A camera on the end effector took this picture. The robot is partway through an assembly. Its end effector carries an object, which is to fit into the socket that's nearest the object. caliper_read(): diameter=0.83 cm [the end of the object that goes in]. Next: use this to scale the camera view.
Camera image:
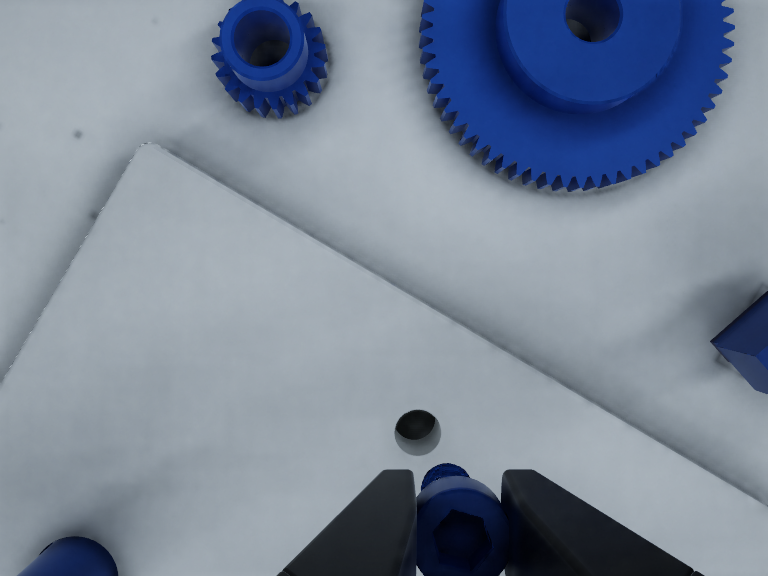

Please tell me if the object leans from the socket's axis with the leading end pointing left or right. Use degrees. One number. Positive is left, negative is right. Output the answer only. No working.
-1.3

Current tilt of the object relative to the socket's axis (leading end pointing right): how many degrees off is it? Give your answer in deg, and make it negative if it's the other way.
1.3

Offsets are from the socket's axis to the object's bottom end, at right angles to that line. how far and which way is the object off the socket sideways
3 mm right

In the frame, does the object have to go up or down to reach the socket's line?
It has to go up in the frame.

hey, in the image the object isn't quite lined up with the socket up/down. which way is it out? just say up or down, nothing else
down

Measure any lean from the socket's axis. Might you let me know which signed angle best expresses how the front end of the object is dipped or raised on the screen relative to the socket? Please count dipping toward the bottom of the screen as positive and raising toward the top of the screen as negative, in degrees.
+3.0°

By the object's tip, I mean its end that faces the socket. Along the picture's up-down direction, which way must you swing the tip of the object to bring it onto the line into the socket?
Upward

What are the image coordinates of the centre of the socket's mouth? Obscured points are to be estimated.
(417, 432)

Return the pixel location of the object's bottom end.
(446, 488)

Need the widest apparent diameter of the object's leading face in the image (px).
52 px

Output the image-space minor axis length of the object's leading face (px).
51 px

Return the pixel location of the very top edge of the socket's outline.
(417, 409)

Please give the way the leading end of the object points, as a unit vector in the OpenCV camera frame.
[0.01, 0.02, 1.00]

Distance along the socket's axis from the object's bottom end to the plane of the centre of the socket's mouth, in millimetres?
Can't tell exactly from nearly end-on: probably 19 to 37 mm. A side view would settle it.

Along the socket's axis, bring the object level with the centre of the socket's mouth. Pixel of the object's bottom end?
(432, 445)
